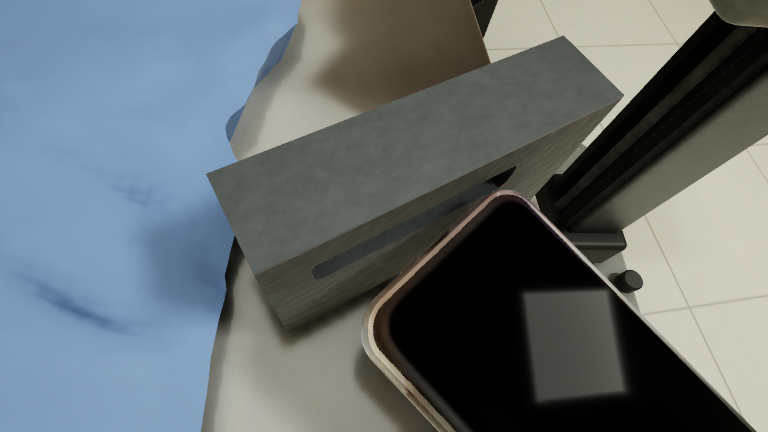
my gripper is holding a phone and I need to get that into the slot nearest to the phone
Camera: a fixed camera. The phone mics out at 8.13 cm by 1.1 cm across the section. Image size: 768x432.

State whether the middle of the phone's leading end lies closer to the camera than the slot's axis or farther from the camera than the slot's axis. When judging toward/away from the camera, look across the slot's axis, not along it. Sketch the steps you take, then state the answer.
Leading end at (430, 245), slot at (420, 220)
Gap along the axis ≈ 9.8 mm
Pushed straight in, it lands at (415, 222)
Its miss has a component of 1.6 px closer to the camera
Scale that way ≈ 0.78 px/mm
Offset = 1.6 / 0.78 = 2.1 mm
Final answer: Closer
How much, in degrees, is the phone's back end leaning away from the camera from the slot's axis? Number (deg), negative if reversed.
12
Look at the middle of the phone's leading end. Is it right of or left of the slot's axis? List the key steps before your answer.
Leading end at (430, 245), slot at (420, 220)
Gap along the axis ≈ 9.8 mm
Pushed straight in, it lands at (415, 222)
Its miss has a component of 5.9 px left
Scale that way ≈ 2.8 px/mm
Offset = 5.9 / 2.8 = 2.1 mm
Final answer: Left
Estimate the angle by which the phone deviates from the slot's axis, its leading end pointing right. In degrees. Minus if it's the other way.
-10
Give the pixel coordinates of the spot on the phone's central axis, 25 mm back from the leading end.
(481, 299)
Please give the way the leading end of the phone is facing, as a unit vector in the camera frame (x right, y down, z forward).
[-0.68, -0.72, 0.14]
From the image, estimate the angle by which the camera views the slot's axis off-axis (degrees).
74
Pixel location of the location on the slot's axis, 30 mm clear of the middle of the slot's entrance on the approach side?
(469, 292)
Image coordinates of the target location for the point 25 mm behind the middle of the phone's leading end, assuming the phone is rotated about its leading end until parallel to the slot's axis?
(471, 308)
